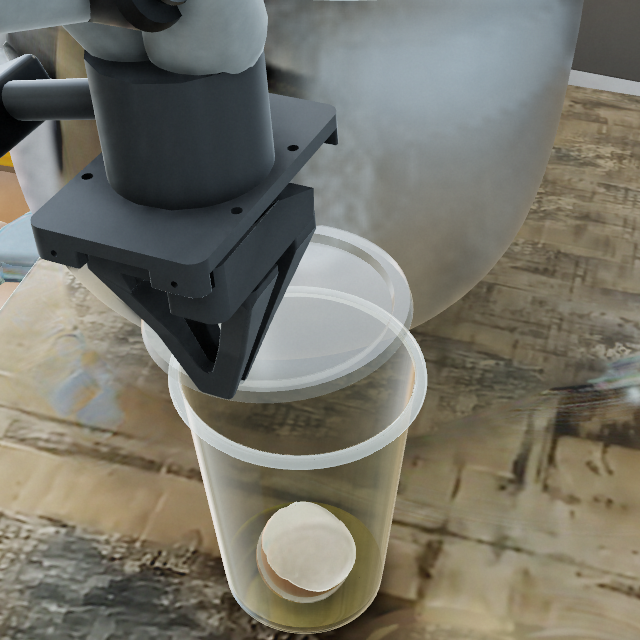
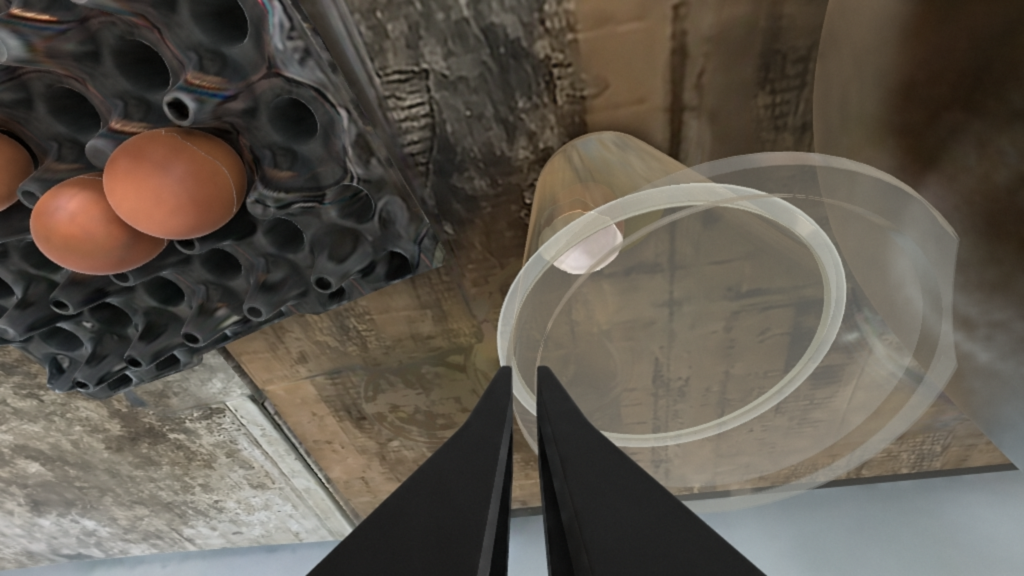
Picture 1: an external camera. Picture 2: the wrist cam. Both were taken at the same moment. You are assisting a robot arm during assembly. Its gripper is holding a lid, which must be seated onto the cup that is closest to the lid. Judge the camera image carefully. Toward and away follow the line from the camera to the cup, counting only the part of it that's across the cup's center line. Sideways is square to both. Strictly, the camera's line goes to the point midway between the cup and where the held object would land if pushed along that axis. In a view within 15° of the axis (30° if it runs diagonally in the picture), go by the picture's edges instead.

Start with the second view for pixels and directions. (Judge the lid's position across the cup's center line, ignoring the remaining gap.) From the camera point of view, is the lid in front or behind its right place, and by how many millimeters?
In front, 8.5 mm

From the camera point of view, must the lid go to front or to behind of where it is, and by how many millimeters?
To behind, 8.5 mm

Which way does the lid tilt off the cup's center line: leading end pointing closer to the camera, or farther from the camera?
farther

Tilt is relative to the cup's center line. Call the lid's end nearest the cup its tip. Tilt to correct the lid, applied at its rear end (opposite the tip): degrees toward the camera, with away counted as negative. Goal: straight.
-4.6°

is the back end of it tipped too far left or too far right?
right

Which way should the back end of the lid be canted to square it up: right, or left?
It should be canted left.

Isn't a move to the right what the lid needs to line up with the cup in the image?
No

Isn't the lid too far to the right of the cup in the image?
Yes
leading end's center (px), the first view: (277, 310)
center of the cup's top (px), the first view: (297, 367)
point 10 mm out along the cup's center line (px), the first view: (298, 349)
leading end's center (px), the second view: (718, 369)
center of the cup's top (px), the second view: (664, 347)
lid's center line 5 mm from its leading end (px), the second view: (726, 382)
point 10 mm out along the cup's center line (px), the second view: (674, 369)
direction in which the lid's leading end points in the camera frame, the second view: [0.01, -0.50, 0.87]
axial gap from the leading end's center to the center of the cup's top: 22.4 mm
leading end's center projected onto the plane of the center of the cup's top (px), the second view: (690, 316)
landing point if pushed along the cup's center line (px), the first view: (276, 349)
